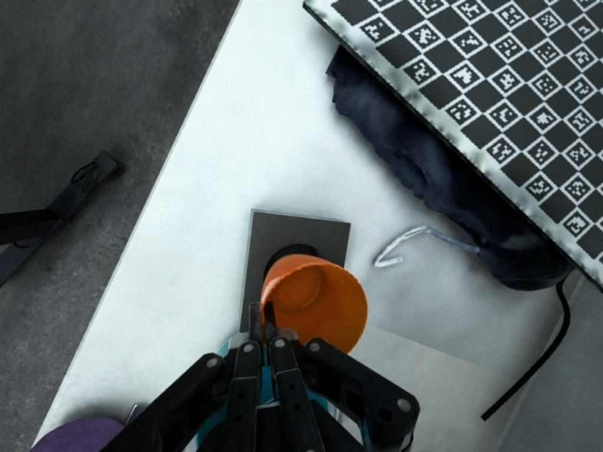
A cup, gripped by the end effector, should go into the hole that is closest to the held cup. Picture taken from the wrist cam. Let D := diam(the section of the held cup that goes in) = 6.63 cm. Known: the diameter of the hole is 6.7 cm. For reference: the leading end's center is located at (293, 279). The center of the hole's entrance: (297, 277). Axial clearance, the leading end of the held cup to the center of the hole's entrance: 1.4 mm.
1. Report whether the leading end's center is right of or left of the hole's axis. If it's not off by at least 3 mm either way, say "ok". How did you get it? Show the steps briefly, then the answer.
Leading end at (293, 279), hole at (297, 277)
Gap along the axis ≈ 1.4 mm
Pushed straight in, it lands at (292, 279)
Its miss has a component of 4.8 px left
Scale that way ≈ 1.0 px/mm
Offset = 4.8 / 1.0 = 4.8 mm
Answer: Left

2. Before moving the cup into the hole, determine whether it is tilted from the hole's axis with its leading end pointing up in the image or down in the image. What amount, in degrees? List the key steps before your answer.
Leading end at (293, 279)
50 mm back along its center line: (306, 300)
If it were straight, that would be at (306, 300)
The difference has a component of 0.0 px up in the image
At about 1.2 px/mm, that's 0.0 / 1.2 = 0.0 mm
Its rear end leans asin(0.0 / 50) = 0° that way
Answer: 0°

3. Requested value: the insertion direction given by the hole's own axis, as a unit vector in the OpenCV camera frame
[-0.24, -0.14, 0.96]

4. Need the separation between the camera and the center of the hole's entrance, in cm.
26.0 cm

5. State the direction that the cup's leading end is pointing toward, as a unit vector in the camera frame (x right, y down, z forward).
[-0.24, -0.14, 0.96]
